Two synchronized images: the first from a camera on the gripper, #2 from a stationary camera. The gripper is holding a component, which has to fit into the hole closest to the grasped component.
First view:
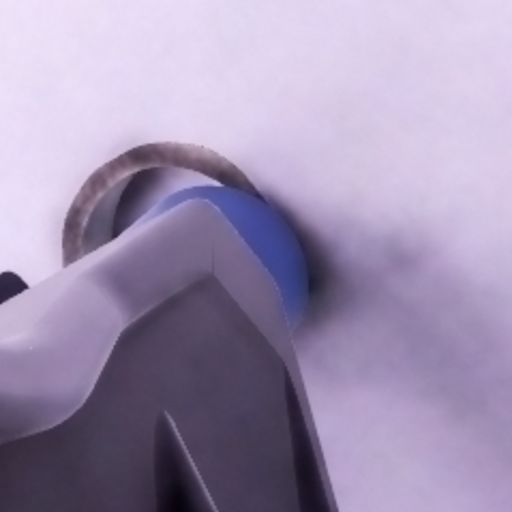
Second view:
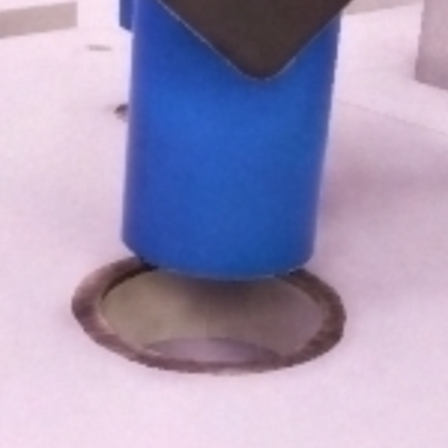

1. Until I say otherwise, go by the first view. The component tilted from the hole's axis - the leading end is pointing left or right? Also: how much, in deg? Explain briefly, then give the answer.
Leading end at [218, 274]
10 mm back along its center line: [186, 308]
If it were straight, that would be at [179, 305]
The difference has a component of 6.8 px right
At about 11.6 px/mm, that's 6.8 / 11.6 = 0.6 mm
Its rear end leans asin(0.6 / 10) = 3° that way, so its leading end points left
=> Left, 3°
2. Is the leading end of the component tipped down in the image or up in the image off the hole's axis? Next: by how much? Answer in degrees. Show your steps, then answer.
Leading end at [218, 274]
10 mm back along its center line: [186, 308]
If it were straight, that would be at [179, 305]
The difference has a component of 2.6 px down in the image
At about 11.94 px/mm, that's 2.6 / 11.94 = 0.2 mm
Its rear end leans asin(0.2 / 10) = 1° that way, so its leading end points up in the image
=> Up, 1°
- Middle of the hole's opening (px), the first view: [172, 264]
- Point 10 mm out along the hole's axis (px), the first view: [132, 294]
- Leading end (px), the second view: [218, 244]
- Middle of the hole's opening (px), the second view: [213, 305]
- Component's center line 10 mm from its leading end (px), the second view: [228, 128]
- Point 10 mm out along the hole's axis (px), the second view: [220, 188]
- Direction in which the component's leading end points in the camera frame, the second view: [-0.12, 0.94, 0.31]
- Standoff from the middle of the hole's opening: 2.9 mm
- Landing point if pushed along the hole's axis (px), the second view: [216, 276]
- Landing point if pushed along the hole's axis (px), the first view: [229, 266]
